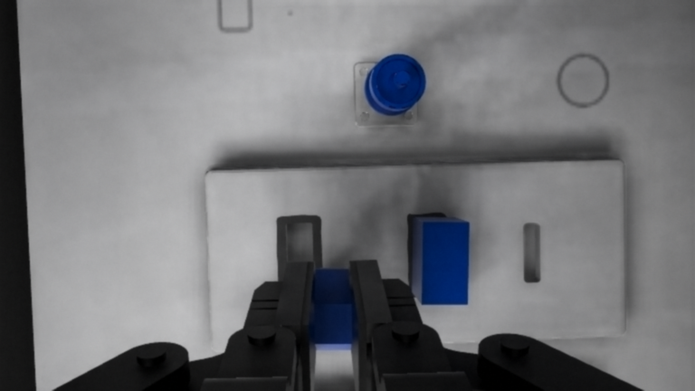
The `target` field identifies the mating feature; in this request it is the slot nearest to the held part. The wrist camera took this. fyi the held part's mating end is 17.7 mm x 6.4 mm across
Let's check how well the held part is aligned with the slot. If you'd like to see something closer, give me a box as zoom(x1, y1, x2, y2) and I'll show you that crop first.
zoom(210, 161, 440, 391)
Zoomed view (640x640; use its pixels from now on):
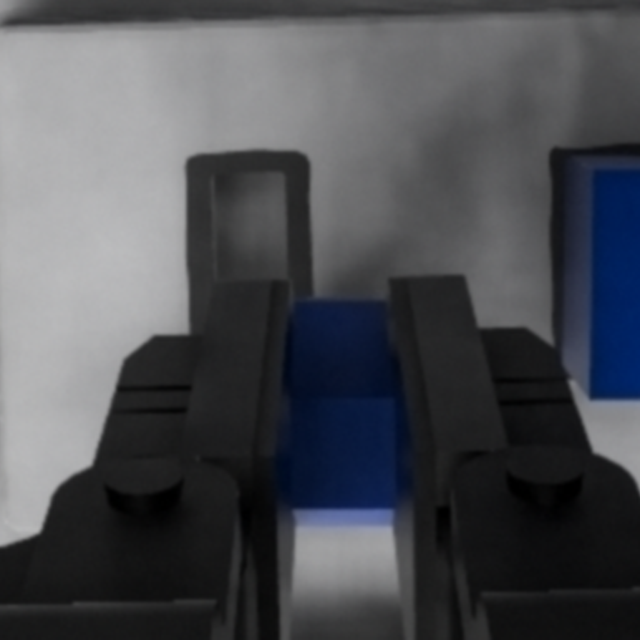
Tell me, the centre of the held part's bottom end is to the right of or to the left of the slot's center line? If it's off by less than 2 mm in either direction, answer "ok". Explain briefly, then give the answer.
Leading end at [340, 387], slot at [250, 271]
Gap along the axis ≈ 2.5 mm
Pushed straight in, it lands at [339, 382]
Its miss has a component of 88.8 px to the right
Scale that way ≈ 10.21 px/mm
Offset = 88.8 / 10.21 = 8.7 mm
=> Right
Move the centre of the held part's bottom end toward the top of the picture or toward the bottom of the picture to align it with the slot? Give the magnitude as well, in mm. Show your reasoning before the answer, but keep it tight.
Leading end at [340, 387], slot at [250, 271]
Gap along the axis ≈ 2.5 mm
Pushed straight in, it lands at [339, 382]
Its miss has a component of 112.0 px toward the bottom of the picture
Scale that way ≈ 10.12 px/mm
Offset = 112.0 / 10.12 = 11.1 mm
=> 11.1 mm up
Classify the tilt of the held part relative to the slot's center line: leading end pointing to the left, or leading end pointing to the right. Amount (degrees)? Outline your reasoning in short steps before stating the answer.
Leading end at [340, 387]
20 mm back along its center line: [342, 436]
If it were straight, that would be at [347, 435]
The difference has a component of 5.5 px to the left
At about 11.63 px/mm, that's 5.5 / 11.63 = 0.5 mm
Its tail end leans asin(0.5 / 20) = 1° that way, so its leading end points to the right
=> 1 degree right
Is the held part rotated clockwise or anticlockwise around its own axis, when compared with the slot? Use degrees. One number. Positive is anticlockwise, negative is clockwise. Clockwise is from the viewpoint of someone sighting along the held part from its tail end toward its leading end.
-1
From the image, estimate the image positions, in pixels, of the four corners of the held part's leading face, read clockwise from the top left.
[307, 296], [373, 296], [372, 477], [307, 478]
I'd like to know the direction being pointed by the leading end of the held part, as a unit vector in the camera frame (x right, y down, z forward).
[-0.03, -0.05, 1.00]
